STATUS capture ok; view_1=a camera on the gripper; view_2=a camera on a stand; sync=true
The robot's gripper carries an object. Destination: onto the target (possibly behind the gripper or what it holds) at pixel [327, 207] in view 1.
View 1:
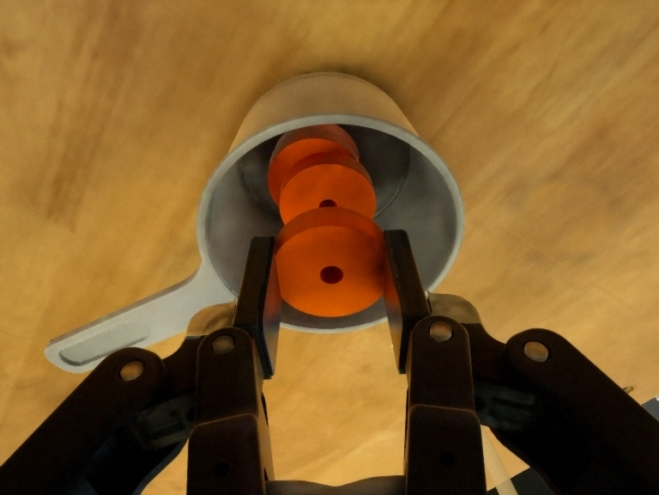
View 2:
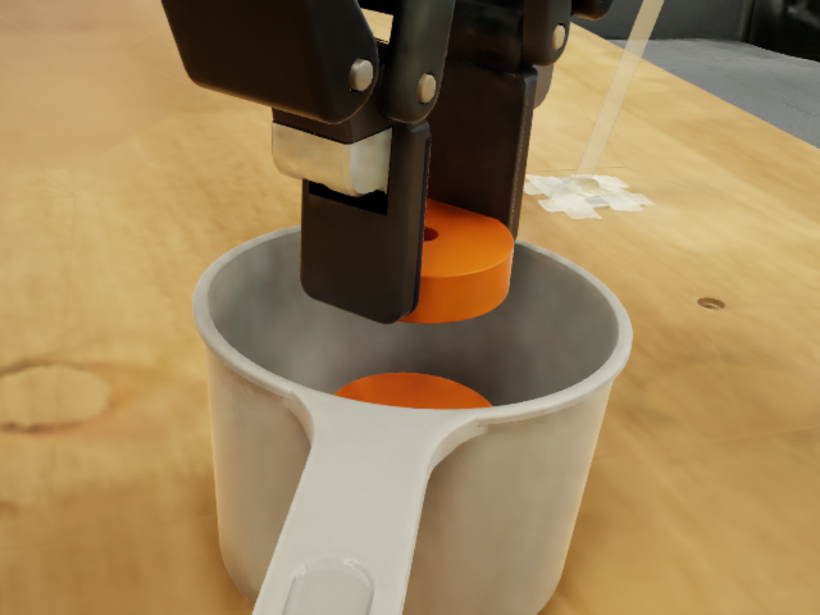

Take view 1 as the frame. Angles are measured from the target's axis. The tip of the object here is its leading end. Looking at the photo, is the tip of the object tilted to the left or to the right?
To the right.

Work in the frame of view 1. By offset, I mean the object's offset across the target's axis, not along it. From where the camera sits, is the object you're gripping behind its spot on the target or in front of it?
In front
